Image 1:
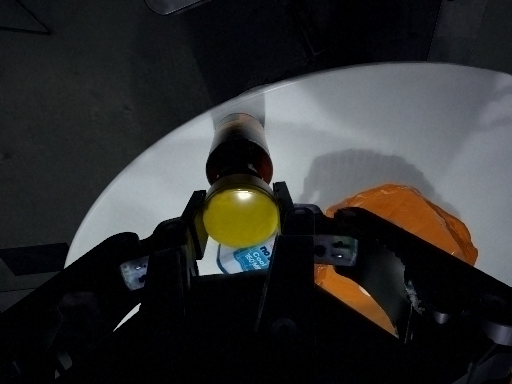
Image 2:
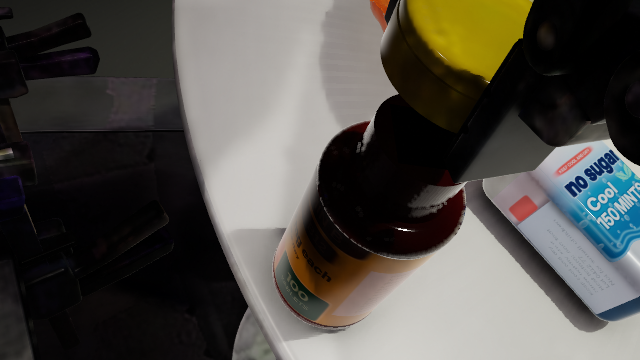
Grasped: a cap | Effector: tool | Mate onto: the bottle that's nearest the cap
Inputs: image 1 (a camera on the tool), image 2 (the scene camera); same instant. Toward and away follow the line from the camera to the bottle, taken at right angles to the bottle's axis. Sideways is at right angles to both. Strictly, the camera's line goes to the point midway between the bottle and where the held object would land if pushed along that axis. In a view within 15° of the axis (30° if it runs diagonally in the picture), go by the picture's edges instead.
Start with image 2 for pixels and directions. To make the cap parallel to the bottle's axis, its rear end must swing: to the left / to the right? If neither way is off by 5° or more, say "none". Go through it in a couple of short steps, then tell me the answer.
Leading end at (457, 72)
10 mm back along its center line: (480, 40)
If it were straight, that would be at (479, 40)
The difference has a component of 0.6 px to the right
At about 4.51 px/mm, that's 0.6 / 4.51 = 0.1 mm
Its rear end leans asin(0.1 / 10) = 1° that way, so its leading end points to the left
Answer: none
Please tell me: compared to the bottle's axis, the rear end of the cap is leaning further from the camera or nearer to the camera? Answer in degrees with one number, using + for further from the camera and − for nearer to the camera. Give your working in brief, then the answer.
If it were straight, the cap would be seen about 54° from end-on
It's seen about 55° from end-on
Its rear end leans 55 - 54 = 1° further from the camera, so its leading end points nearer to the camera
Answer: 1
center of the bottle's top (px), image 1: (239, 189)
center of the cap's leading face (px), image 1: (240, 204)
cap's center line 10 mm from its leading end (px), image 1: (240, 215)
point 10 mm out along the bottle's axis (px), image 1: (239, 197)
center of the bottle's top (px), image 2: (428, 137)
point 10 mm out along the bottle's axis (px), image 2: (445, 114)
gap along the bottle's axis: 24.7 mm
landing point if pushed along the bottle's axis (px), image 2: (414, 134)
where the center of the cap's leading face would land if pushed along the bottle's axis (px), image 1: (240, 183)
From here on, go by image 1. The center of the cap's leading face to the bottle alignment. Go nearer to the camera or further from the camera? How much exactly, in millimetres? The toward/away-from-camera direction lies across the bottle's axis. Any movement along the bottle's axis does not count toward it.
4.3 mm further
